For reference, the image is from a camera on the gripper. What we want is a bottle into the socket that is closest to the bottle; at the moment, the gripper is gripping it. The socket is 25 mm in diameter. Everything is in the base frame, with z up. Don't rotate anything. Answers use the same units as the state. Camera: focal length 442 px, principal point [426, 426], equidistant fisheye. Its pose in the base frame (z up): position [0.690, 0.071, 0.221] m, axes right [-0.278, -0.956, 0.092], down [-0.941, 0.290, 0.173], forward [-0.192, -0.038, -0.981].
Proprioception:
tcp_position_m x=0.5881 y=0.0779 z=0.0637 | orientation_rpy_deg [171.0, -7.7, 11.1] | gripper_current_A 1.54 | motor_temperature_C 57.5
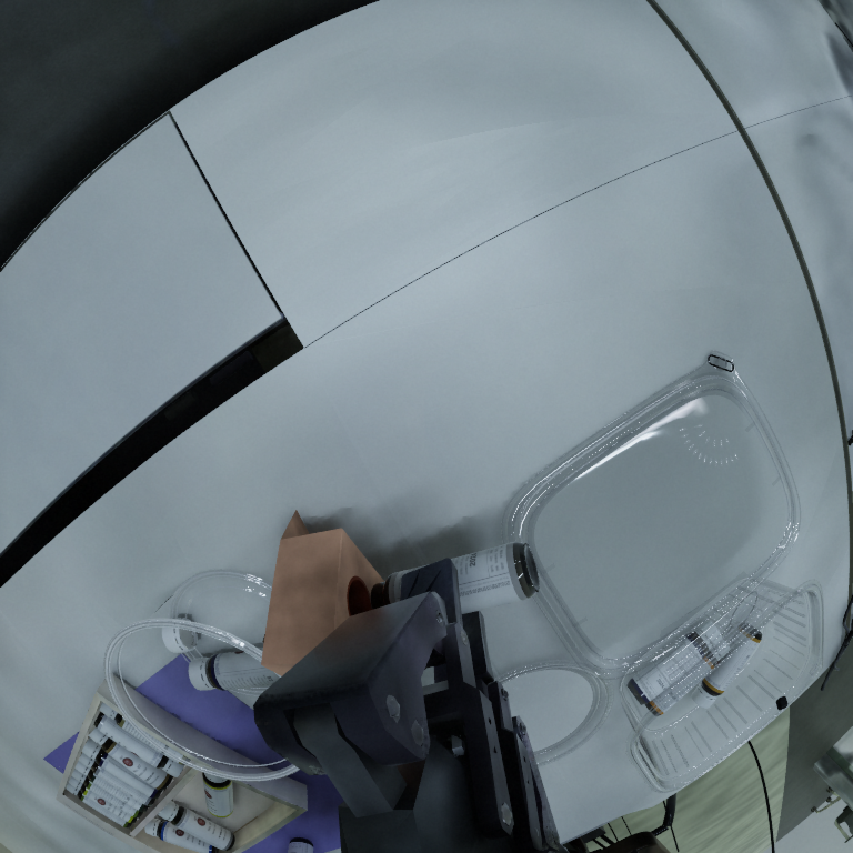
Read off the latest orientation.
[171.0, -7.7, 11.1]
